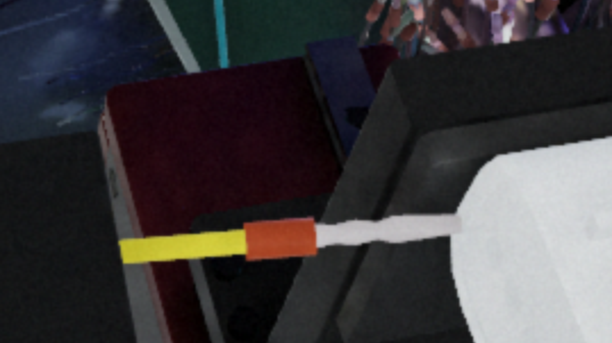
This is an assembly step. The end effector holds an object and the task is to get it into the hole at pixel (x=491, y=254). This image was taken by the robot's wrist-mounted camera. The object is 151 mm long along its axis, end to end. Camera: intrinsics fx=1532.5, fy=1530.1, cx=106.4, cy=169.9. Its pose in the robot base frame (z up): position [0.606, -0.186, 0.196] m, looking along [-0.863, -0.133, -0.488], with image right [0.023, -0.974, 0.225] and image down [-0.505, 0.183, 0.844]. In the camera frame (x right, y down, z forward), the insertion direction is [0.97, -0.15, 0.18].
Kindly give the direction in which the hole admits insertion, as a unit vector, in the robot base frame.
[-0.06, -1.00, 0.00]

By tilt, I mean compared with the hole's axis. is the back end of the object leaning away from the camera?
yes

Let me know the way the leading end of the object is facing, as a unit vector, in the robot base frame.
[0.09, -0.98, 0.17]
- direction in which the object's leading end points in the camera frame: [1.00, -0.08, -0.03]
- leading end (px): [460, 223]
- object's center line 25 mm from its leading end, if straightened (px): [166, 273]
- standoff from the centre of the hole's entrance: 1.5 mm

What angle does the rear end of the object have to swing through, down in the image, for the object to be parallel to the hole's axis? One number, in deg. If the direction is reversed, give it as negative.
5

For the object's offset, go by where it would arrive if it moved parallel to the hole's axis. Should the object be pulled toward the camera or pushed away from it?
pulled

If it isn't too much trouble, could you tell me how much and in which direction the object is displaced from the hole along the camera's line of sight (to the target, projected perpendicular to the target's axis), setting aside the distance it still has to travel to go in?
1.5 mm away from the camera

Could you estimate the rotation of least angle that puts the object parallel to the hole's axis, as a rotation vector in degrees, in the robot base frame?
[10, -1, -9]

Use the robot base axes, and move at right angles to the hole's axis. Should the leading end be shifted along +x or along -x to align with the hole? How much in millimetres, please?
+x, 0.2 mm
